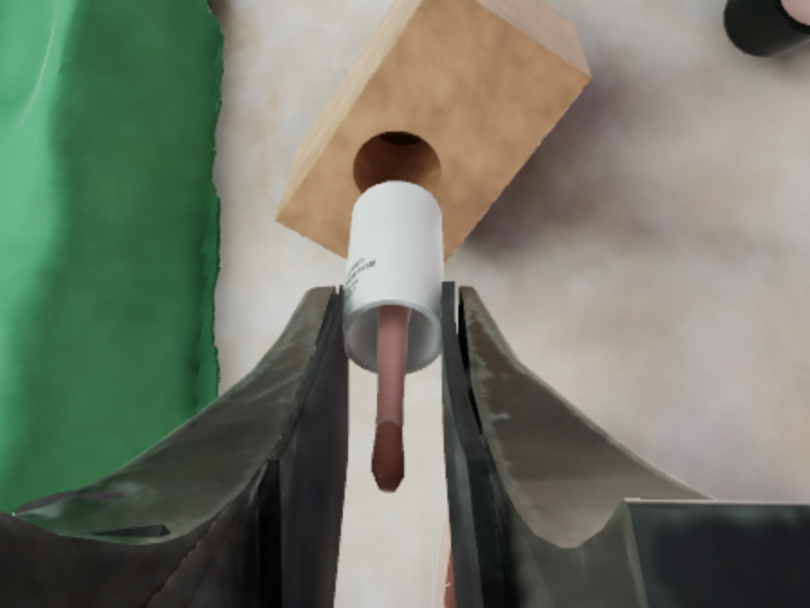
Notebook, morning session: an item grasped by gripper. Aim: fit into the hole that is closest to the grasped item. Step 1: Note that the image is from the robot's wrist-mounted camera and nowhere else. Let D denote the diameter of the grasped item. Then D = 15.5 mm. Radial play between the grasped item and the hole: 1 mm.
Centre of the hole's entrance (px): (397, 171)
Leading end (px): (397, 215)
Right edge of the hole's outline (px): (441, 175)
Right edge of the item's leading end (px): (441, 219)
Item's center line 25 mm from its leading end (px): (393, 311)
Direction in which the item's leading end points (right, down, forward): [-0.02, -0.57, 0.82]
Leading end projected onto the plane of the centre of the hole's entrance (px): (402, 155)
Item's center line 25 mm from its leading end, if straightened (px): (389, 297)
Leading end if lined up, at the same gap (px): (390, 233)

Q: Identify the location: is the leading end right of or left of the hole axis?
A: Right

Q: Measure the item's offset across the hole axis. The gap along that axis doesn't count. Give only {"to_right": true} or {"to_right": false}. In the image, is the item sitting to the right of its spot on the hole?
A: {"to_right": true}

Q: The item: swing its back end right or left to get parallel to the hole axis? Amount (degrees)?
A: 2° left

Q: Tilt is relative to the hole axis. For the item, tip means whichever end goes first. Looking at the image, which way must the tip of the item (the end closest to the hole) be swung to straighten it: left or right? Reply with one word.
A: right

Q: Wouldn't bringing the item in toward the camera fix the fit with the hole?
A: No

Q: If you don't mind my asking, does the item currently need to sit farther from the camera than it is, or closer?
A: farther

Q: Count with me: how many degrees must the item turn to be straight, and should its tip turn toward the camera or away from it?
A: 6 degrees, away from the camera.

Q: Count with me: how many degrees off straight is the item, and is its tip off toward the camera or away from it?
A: 6 degrees, toward the camera.
